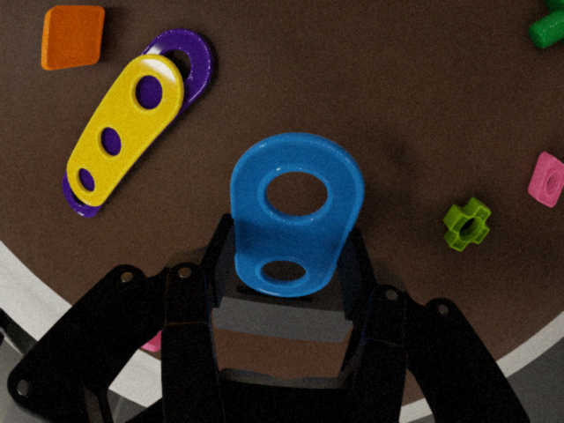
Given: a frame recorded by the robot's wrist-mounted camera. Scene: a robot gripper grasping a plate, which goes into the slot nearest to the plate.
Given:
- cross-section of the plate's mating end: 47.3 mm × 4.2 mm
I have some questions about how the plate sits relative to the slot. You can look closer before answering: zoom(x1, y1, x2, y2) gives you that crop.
zoom(140, 50, 420, 330)
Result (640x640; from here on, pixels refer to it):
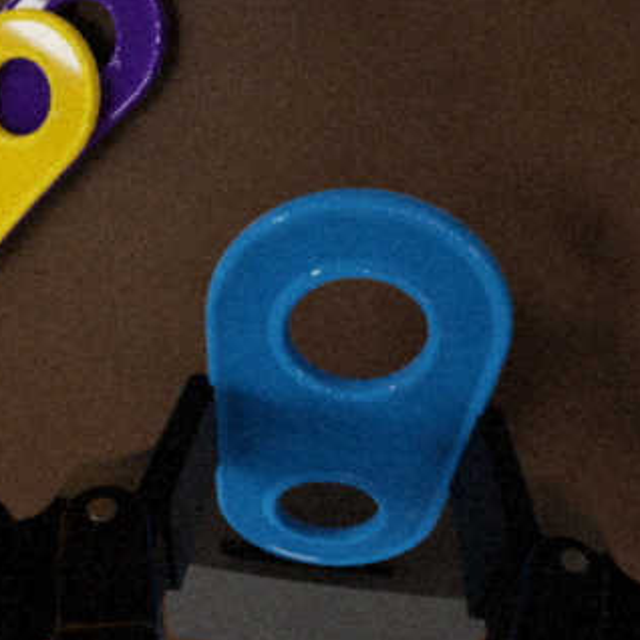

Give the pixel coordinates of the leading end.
(319, 559)

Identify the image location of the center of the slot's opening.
(307, 558)

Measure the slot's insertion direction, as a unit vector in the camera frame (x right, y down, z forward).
[-0.12, 0.84, 0.53]

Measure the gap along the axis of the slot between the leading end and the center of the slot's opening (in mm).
4.8

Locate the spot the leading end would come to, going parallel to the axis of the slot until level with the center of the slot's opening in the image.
(317, 570)

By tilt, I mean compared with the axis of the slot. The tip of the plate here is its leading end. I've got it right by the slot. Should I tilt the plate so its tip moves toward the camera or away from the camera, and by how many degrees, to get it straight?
Tip toward the camera, 11°

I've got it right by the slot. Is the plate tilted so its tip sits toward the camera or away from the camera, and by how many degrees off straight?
Tip away from the camera, 11°

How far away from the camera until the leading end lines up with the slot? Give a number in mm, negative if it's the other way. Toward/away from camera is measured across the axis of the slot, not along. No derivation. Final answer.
3.6

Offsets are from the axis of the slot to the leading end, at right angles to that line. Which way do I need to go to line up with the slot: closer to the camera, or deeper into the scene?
Deeper into the scene.

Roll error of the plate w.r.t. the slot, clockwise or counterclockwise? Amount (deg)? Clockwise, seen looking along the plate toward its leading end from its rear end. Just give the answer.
1 degree counterclockwise
